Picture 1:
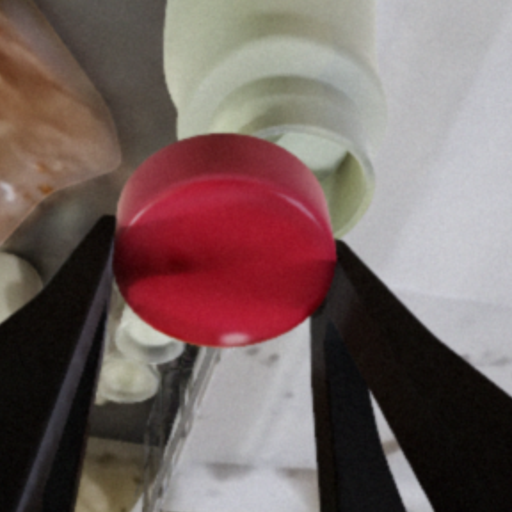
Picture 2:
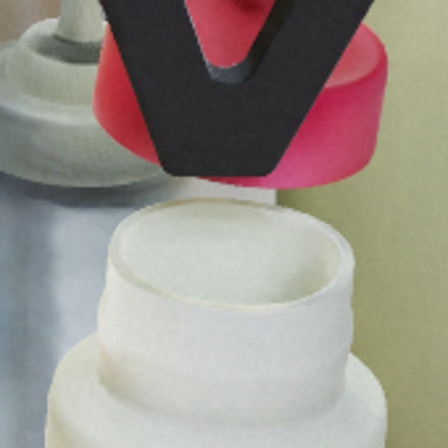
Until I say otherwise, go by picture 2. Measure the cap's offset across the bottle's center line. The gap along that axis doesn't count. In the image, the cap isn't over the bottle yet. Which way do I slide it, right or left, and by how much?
Right, 1.3 mm
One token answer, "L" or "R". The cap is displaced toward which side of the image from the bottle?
L
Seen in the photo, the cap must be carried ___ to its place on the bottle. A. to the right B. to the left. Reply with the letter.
A
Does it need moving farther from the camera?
No.
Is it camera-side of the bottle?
No.
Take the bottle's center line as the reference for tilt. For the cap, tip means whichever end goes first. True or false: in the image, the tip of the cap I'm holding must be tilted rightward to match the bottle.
True
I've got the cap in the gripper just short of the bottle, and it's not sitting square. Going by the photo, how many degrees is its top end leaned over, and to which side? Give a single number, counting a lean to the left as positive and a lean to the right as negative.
-5°
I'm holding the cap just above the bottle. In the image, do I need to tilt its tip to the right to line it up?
Yes
